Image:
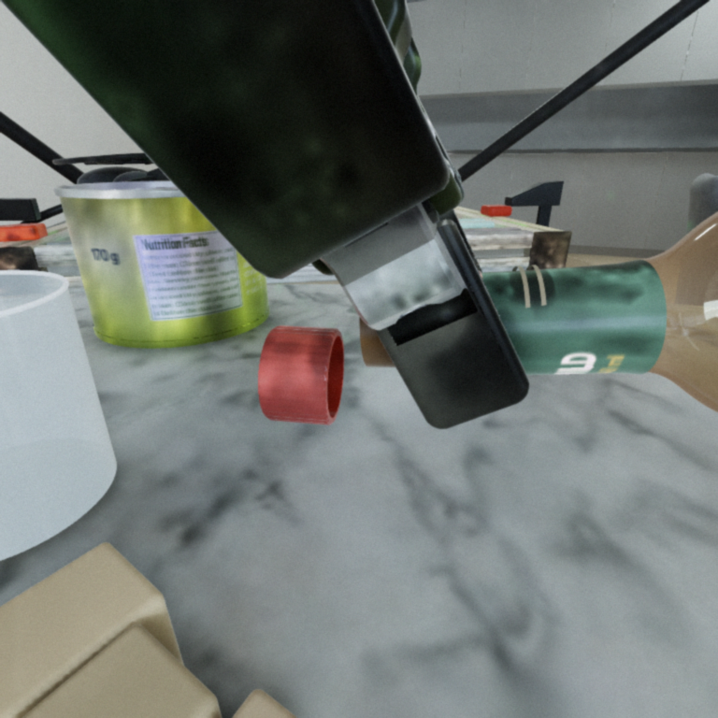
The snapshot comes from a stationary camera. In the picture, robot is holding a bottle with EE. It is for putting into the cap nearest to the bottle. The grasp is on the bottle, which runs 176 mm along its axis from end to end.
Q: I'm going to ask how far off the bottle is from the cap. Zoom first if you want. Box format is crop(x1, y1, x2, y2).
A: crop(240, 150, 620, 530)
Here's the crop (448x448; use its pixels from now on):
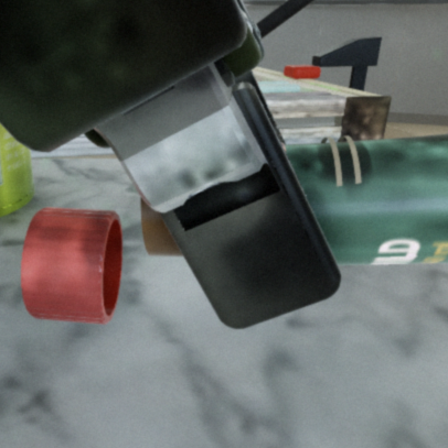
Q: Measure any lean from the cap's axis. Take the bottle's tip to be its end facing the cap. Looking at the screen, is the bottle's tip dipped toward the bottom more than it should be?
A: Yes
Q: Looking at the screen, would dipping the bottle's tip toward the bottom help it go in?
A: No
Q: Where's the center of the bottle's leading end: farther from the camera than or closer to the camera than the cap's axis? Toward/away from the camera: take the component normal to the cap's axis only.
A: closer
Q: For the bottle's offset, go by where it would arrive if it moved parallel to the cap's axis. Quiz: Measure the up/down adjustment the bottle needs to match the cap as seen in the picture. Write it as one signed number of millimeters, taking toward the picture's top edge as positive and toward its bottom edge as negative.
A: -12.3 mm
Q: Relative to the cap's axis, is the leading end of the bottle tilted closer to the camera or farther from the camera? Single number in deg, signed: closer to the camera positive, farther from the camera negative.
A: -3
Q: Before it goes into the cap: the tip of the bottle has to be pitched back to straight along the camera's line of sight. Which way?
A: Toward the lens
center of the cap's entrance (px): [112, 267]
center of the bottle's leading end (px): [148, 209]
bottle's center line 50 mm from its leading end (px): [415, 198]
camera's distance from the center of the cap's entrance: 10.8 cm
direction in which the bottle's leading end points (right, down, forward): [-0.98, 0.03, 0.18]
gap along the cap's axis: 7.1 mm
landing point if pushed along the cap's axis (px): [114, 207]
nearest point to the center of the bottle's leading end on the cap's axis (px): [146, 269]
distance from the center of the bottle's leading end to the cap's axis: 12.4 mm
